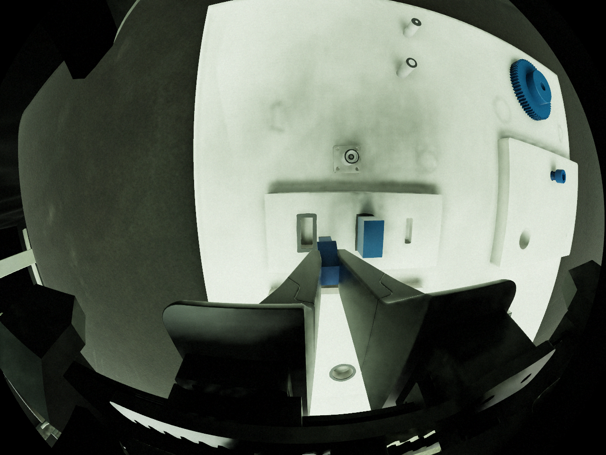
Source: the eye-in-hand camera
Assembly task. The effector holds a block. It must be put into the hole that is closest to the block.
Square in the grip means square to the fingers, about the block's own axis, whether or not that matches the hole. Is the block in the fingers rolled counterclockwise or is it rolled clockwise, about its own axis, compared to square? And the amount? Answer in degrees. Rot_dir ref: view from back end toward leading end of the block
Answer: Counterclockwise, 1°
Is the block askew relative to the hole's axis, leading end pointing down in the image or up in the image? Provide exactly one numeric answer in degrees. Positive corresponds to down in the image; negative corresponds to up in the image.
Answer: -8
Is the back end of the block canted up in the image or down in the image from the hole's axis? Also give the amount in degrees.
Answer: Down, 8°
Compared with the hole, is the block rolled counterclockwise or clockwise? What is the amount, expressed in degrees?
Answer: Counterclockwise, 2°
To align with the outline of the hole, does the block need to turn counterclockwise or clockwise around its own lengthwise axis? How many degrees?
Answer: Clockwise, 2°
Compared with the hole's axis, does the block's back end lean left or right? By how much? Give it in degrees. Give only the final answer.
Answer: Right, 1°
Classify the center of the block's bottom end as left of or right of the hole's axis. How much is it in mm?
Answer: Right, 10 mm
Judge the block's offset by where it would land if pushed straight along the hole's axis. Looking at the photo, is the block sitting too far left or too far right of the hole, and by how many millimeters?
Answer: Too far right, 10 mm
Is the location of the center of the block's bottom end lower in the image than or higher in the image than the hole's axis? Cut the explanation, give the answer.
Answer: Lower
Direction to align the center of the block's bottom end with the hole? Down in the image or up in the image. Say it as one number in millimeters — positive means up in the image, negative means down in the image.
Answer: 7
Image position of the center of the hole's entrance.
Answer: (306, 233)
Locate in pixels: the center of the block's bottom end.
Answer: (324, 251)
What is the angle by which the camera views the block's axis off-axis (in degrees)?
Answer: 26°
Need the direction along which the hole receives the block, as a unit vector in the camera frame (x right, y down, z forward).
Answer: [0.02, -0.19, 0.98]
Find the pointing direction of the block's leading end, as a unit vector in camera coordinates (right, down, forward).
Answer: [0.00, -0.33, 0.95]
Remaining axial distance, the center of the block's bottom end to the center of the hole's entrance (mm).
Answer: Hard to tell when looking along the axis: about 11 to 26 mm. A side view would help.
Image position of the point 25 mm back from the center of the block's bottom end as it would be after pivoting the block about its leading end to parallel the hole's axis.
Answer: (328, 268)
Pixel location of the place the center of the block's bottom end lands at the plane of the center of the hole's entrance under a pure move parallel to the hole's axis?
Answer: (323, 244)
